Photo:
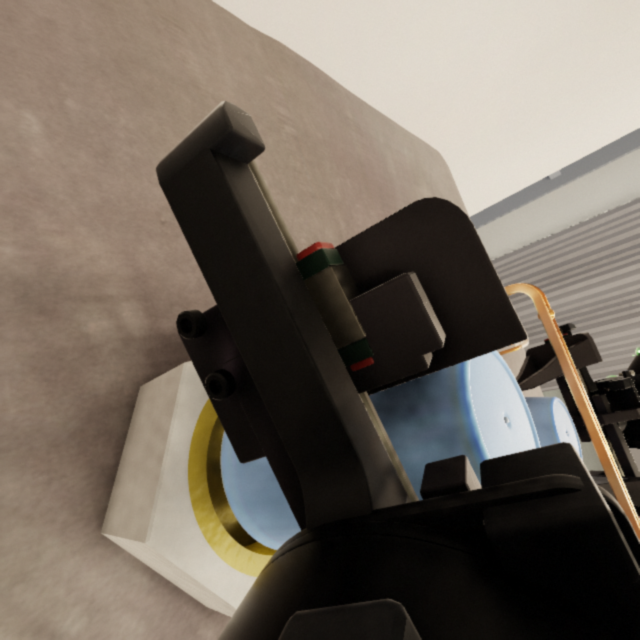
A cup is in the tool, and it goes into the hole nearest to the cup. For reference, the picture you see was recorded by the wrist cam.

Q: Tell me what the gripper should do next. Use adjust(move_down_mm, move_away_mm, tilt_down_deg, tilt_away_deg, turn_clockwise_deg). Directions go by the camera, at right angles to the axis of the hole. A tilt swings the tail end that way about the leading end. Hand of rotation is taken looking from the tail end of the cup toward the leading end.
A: adjust(0.9, 0.0, 1, 0, 0)
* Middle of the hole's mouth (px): (282, 457)
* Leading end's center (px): (292, 453)
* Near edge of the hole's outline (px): (206, 465)
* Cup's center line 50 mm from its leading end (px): (369, 441)
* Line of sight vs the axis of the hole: 39 deg
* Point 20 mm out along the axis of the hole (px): (307, 454)
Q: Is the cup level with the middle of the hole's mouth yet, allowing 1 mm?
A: No
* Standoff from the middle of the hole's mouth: 8.7 mm
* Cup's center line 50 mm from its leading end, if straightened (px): (369, 444)
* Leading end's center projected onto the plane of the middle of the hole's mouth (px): (282, 455)
